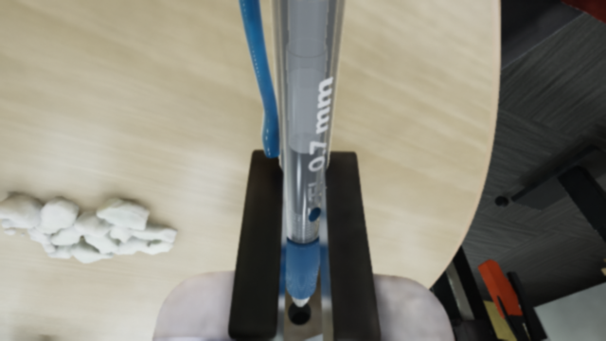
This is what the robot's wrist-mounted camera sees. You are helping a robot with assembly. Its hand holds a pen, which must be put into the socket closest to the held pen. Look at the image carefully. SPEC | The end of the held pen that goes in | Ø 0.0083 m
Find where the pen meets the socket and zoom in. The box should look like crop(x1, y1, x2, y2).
crop(240, 241, 340, 341)
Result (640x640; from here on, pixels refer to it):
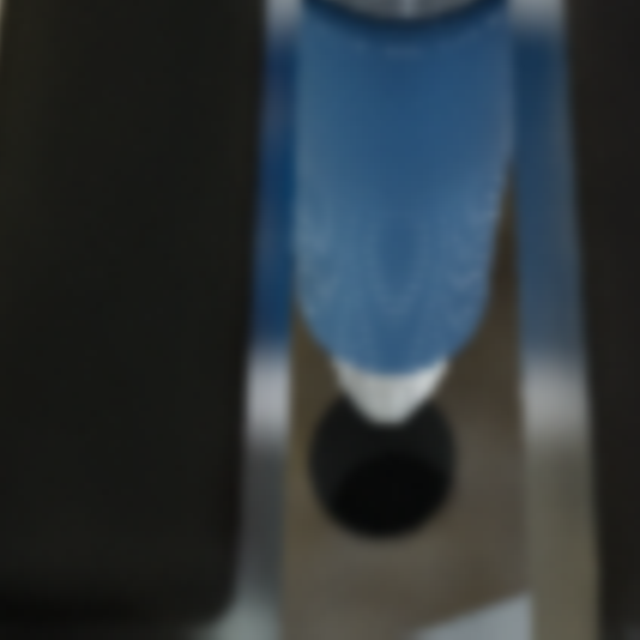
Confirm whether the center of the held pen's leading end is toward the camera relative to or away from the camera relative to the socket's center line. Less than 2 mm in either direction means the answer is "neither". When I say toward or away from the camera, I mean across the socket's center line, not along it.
away
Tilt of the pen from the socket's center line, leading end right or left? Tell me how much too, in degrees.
left, 3°
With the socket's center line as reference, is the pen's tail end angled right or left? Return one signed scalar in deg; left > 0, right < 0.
-3
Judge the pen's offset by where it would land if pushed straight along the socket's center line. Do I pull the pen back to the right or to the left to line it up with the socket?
left
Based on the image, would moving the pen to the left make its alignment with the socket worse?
No
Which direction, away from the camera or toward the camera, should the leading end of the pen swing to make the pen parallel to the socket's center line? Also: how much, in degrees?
toward, 1°
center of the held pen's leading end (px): (388, 393)
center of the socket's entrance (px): (382, 458)
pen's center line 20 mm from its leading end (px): (388, 268)
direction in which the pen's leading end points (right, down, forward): [-0.01, 0.66, 0.75]
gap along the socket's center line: 2.6 mm
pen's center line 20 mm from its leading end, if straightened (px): (367, 267)
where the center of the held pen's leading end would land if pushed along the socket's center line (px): (390, 407)
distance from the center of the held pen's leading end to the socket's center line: 3.2 mm
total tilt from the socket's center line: 3°
